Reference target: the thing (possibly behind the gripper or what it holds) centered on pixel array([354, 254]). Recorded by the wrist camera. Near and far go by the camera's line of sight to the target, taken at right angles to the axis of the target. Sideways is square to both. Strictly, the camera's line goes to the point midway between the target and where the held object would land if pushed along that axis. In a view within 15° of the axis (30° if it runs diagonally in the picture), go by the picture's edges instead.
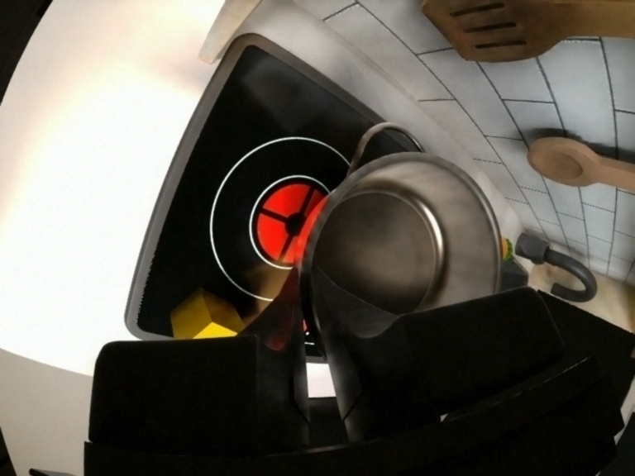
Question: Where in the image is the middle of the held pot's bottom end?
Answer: (376, 264)

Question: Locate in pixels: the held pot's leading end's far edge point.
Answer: (432, 292)

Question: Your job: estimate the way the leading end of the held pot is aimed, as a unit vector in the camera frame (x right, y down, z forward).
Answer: [-0.26, -0.05, 0.96]

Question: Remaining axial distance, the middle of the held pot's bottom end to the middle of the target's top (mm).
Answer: 31.8 mm

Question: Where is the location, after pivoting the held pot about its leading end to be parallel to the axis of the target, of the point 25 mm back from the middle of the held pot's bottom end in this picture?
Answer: (403, 279)

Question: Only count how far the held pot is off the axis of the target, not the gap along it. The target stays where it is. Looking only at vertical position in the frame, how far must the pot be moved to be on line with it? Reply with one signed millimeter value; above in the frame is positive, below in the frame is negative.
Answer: -1.2 mm

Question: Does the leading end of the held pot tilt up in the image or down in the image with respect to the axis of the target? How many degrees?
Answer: 6 degrees down

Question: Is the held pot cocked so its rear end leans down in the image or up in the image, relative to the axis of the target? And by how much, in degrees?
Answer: 6 degrees up

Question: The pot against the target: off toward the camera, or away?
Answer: toward the camera

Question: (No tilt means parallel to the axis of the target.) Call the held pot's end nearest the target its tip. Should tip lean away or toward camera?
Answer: toward
